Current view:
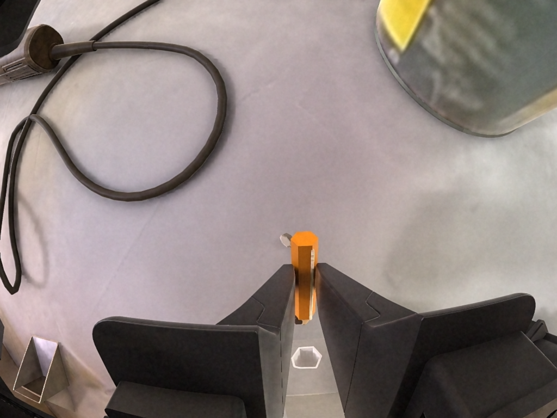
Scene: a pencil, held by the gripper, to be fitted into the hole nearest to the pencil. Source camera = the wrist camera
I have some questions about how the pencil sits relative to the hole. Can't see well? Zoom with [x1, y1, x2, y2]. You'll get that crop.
[240, 268, 390, 418]
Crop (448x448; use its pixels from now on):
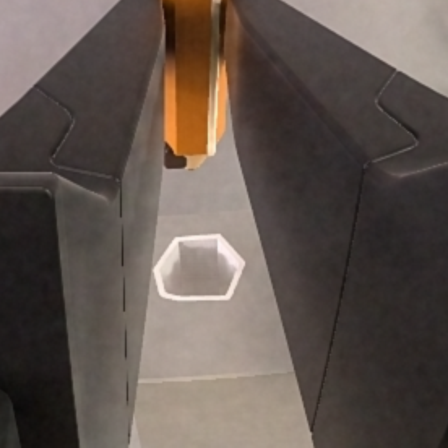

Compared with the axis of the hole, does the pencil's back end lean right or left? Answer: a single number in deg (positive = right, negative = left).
+3

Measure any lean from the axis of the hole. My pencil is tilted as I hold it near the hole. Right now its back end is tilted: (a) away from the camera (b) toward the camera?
b

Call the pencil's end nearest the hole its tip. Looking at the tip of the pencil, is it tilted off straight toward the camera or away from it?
Away

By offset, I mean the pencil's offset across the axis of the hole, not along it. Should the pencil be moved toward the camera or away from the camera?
toward the camera

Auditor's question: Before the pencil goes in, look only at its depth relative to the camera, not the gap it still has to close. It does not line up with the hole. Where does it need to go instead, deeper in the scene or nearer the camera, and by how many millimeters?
Nearer the camera, 8.7 mm

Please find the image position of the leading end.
[191, 170]

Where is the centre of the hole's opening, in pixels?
[198, 268]

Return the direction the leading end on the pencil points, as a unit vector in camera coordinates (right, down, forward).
[0.05, 0.86, 0.51]

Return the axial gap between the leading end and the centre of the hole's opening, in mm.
15.5 mm

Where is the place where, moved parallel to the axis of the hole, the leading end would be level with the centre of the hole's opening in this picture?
[195, 229]
